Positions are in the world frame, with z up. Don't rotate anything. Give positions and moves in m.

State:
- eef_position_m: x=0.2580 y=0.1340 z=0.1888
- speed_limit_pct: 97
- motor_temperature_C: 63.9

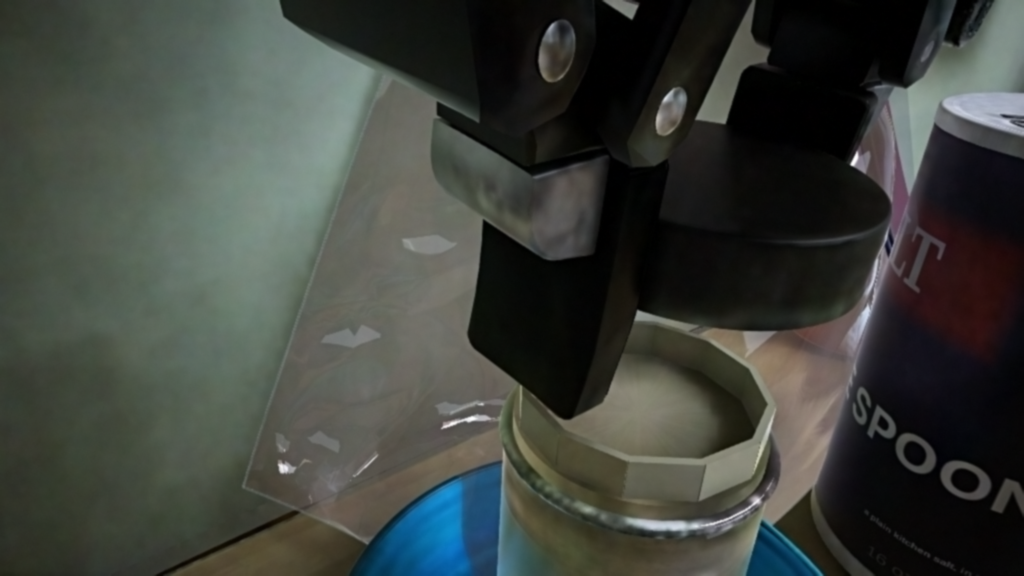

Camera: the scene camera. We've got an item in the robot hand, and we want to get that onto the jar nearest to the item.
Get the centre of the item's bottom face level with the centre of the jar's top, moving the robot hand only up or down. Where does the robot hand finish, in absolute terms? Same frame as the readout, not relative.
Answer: x=0.2580 y=0.1340 z=0.1616

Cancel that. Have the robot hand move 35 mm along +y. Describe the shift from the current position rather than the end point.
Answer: x=0.0000 y=0.0350 z=0.0000
